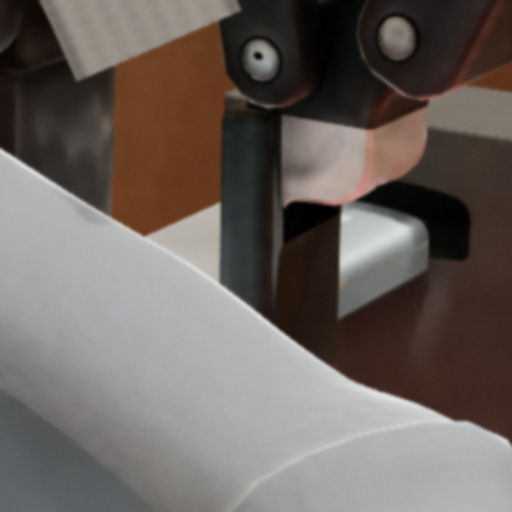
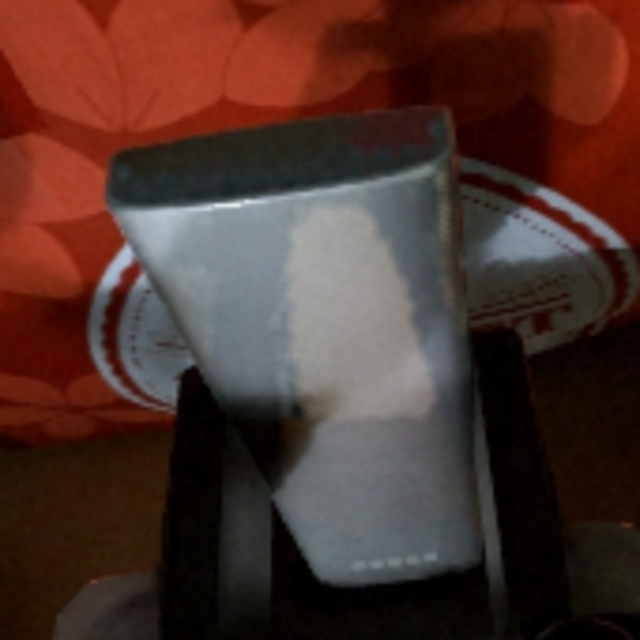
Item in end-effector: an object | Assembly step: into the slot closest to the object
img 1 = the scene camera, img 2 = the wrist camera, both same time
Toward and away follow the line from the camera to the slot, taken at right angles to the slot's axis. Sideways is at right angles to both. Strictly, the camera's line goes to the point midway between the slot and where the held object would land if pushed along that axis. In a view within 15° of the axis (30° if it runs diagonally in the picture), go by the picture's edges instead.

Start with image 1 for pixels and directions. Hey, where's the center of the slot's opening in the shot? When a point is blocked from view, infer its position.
(368, 213)
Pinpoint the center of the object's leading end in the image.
(333, 229)
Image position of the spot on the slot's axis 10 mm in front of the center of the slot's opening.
(337, 230)
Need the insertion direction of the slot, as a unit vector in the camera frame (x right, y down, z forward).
[0.39, -0.29, 0.87]
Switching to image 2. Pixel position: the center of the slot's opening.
(376, 577)
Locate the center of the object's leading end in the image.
(399, 556)
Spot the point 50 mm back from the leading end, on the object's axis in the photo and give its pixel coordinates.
(354, 411)
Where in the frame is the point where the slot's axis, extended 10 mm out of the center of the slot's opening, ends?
(367, 555)
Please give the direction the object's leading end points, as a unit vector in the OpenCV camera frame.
[0.10, 0.53, 0.84]
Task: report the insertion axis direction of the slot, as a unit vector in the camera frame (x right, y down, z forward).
[0.11, 0.53, 0.84]
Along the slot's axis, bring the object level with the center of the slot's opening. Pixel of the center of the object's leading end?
(400, 560)
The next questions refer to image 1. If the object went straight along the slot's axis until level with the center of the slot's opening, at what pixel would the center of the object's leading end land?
(339, 226)
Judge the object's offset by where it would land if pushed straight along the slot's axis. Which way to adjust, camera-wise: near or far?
Near.
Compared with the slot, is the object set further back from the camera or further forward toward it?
Further back
